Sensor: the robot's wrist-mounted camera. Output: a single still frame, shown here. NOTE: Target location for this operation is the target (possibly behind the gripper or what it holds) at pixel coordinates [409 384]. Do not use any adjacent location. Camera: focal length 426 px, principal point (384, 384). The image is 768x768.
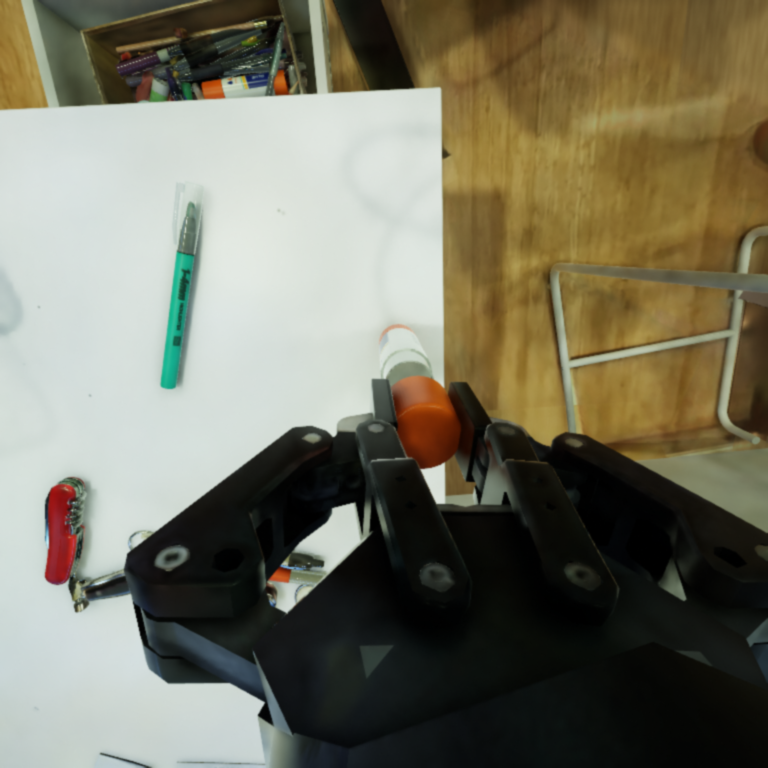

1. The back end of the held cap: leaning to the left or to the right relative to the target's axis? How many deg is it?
0°

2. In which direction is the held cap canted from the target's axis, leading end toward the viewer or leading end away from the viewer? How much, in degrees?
6° toward

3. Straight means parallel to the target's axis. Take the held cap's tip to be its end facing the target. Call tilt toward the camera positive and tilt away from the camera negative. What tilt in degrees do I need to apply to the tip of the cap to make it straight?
-6°

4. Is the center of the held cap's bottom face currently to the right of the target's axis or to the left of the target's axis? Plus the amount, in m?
0.0000 m

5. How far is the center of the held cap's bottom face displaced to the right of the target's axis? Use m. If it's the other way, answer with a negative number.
0.0000

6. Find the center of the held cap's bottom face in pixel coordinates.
(415, 406)

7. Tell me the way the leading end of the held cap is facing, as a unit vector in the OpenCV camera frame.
[-0.06, -0.40, 0.92]

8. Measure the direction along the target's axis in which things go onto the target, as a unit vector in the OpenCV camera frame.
[-0.03, -0.30, 0.95]

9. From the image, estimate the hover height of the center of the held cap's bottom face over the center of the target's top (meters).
0.0319

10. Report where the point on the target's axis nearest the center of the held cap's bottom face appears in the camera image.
(416, 407)

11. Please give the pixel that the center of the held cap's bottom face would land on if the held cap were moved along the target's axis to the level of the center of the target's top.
(409, 383)
